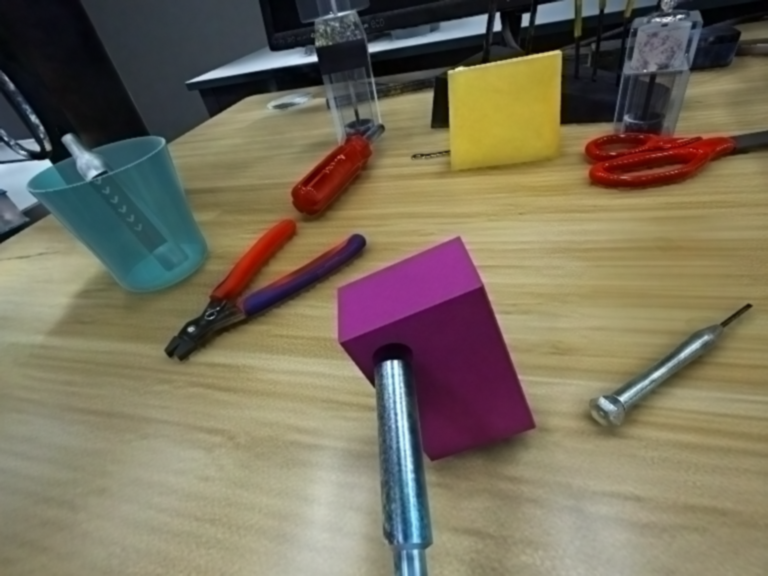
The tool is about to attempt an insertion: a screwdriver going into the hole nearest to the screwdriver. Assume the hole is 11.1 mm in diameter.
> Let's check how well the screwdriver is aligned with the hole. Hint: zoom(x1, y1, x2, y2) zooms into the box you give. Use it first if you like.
zoom(260, 340, 460, 540)
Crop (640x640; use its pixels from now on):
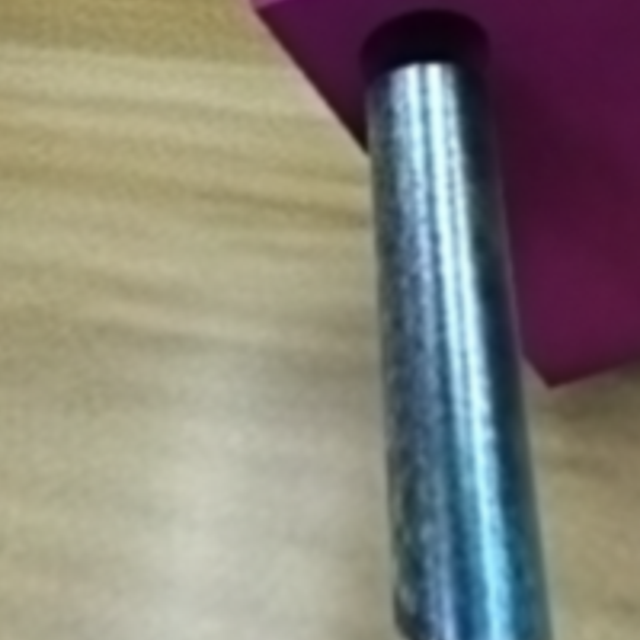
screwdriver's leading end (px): (427, 86)
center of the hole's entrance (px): (425, 56)
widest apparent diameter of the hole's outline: 134 px
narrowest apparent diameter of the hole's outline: 90 px
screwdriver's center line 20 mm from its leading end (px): (448, 335)
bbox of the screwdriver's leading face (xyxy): [366, 58, 489, 112]
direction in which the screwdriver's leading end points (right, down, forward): [-0.06, -0.80, 0.59]
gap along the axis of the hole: 1.4 mm
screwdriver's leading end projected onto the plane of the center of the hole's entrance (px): (425, 73)
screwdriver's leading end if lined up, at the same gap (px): (427, 69)

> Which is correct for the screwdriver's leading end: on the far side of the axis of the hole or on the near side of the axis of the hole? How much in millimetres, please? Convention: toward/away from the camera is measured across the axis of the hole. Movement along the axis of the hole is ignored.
2.1 mm to the far side

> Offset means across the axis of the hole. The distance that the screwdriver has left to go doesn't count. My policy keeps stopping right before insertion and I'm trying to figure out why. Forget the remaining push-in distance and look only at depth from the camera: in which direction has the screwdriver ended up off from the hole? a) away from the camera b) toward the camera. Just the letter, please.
a

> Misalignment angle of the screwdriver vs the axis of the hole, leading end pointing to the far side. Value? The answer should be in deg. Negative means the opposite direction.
-15

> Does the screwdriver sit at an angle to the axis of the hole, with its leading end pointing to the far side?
no

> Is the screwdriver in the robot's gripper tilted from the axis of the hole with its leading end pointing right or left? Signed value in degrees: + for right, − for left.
4

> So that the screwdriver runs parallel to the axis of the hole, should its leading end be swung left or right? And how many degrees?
4° left
